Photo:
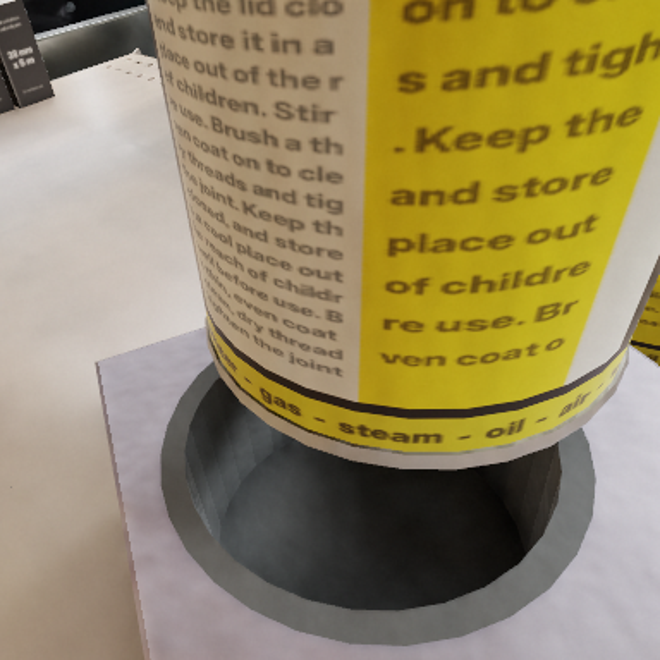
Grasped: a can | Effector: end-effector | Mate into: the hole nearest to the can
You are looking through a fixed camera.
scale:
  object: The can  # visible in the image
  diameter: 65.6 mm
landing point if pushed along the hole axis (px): [396, 426]

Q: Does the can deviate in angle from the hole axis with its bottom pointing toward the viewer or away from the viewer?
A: away

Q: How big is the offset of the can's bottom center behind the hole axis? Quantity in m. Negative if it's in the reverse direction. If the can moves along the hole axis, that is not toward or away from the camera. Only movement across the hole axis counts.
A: 0.002
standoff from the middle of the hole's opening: 0.030 m
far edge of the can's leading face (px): [392, 210]
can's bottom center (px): [398, 308]

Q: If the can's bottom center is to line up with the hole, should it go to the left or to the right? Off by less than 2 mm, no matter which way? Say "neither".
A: left

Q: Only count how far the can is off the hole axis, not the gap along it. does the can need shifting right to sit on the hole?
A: no
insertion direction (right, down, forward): [0.18, 0.77, 0.61]
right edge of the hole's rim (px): [556, 438]
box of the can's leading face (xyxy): [206, 210, 626, 471]
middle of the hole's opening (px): [358, 432]

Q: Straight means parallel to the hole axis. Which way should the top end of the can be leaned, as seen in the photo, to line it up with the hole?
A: Left
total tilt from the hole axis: 3°
